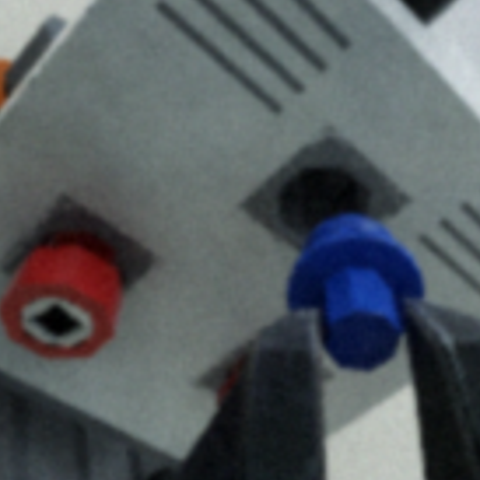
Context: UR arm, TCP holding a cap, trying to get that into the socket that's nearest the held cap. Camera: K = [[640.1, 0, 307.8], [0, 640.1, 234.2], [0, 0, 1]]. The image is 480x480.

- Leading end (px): (348, 253)
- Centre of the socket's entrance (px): (321, 206)
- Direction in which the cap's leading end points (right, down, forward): [-0.02, -0.45, 0.89]
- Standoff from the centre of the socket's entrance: 21 mm
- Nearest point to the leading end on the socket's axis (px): (329, 267)
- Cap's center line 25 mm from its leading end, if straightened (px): (365, 351)
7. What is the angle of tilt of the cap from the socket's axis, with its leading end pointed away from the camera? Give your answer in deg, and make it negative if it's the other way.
10
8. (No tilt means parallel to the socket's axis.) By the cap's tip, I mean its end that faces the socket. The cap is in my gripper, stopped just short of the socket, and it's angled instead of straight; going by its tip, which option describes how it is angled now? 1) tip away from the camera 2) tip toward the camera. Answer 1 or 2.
1
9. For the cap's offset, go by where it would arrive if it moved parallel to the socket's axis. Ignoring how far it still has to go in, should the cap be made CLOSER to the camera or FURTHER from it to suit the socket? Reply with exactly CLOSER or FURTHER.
FURTHER
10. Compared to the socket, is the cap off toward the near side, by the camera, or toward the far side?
Toward the near side, 3 mm.
